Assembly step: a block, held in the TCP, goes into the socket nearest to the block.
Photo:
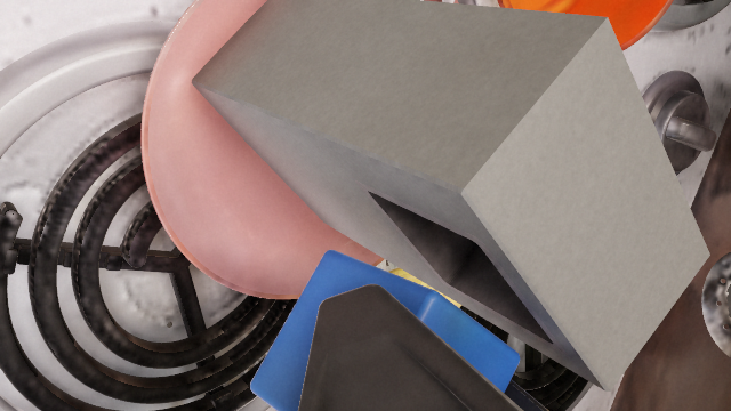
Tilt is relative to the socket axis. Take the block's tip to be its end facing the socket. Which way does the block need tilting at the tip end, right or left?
Right
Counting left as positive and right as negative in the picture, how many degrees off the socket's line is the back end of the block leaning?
-11°
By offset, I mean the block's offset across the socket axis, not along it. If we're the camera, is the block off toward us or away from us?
toward us
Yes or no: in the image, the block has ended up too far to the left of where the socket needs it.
Yes
